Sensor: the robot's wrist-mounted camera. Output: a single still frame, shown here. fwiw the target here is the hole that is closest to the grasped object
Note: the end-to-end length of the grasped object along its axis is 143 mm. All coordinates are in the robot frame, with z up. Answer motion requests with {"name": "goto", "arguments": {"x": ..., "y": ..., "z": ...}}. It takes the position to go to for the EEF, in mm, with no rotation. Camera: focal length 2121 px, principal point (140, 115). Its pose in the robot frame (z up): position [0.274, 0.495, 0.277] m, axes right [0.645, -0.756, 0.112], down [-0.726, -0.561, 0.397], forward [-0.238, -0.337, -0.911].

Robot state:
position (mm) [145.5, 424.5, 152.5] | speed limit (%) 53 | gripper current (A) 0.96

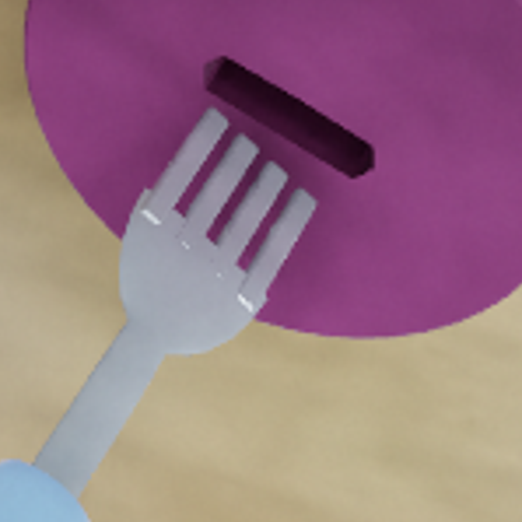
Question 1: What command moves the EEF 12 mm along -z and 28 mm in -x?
{"name": "goto", "arguments": {"x": 117.5, "y": 424.5, "z": 140.5}}
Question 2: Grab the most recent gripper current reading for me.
0.96 A
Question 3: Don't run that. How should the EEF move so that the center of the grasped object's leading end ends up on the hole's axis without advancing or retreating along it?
{"name": "goto", "arguments": {"x": 149.9, "y": 426.0, "z": 154.6}}
